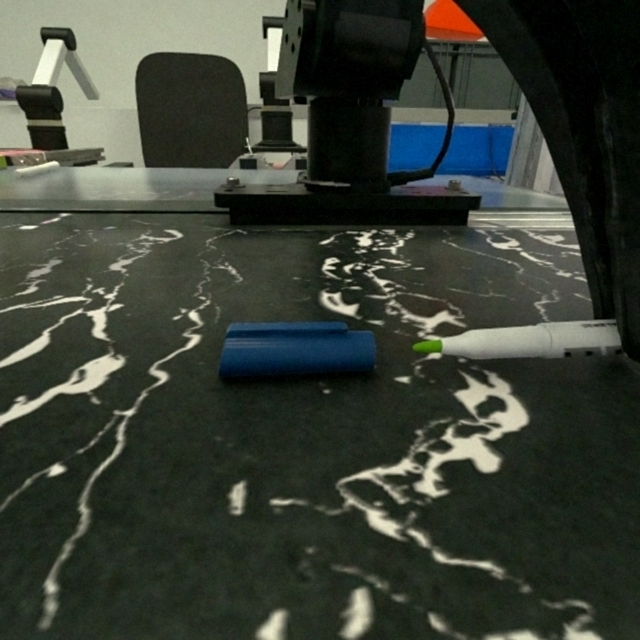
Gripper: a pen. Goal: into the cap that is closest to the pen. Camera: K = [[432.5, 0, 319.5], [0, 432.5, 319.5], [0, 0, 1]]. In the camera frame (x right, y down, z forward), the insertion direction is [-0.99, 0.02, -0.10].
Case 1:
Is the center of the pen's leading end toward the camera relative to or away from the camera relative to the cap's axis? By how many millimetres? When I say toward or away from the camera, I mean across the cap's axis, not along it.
3.1 mm toward

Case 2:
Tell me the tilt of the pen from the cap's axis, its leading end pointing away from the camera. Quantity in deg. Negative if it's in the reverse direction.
0

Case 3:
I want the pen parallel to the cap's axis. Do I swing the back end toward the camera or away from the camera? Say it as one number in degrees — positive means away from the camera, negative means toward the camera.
0

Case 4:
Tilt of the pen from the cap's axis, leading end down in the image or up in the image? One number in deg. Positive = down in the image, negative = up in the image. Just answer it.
2

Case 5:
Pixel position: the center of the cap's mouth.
(371, 350)

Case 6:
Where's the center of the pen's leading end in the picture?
(412, 347)

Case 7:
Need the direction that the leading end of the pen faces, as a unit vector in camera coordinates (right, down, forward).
[-0.99, 0.05, -0.10]

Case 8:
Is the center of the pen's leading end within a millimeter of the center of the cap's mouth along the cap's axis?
no

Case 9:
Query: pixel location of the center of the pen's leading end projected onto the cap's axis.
(409, 349)

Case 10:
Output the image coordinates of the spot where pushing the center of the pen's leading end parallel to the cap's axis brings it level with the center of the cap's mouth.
(373, 348)

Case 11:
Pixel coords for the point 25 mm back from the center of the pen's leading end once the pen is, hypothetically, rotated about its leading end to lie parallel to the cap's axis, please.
(500, 345)
